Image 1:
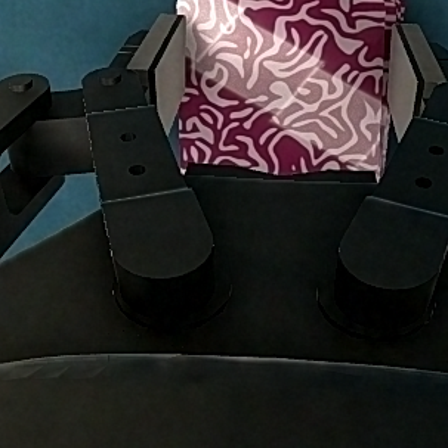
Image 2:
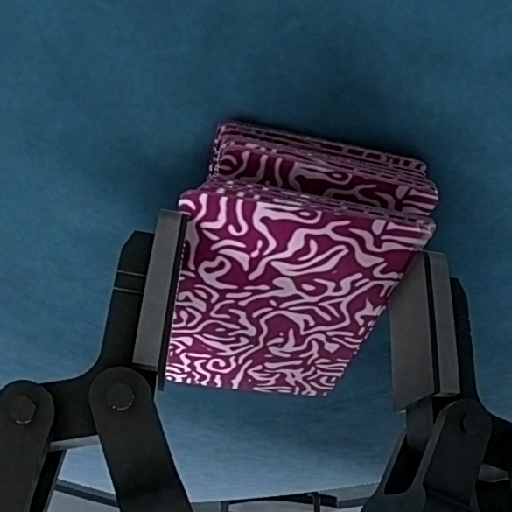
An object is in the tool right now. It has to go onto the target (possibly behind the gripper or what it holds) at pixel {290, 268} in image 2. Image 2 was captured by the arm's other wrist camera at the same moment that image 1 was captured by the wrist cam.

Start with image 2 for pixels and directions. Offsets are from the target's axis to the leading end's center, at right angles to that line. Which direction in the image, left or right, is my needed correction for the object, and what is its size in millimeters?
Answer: Right, 3 mm

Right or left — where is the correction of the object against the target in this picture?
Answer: Right

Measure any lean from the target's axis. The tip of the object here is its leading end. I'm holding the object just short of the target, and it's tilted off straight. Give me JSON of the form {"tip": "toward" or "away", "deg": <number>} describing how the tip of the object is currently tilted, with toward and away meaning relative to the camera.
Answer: {"tip": "away", "deg": 6}

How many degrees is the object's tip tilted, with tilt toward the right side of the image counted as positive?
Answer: -2°

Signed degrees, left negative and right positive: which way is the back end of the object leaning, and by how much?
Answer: +2°

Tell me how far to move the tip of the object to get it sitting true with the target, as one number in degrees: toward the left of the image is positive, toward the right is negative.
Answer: -2°

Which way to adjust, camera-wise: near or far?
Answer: Far.

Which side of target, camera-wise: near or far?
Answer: Near.
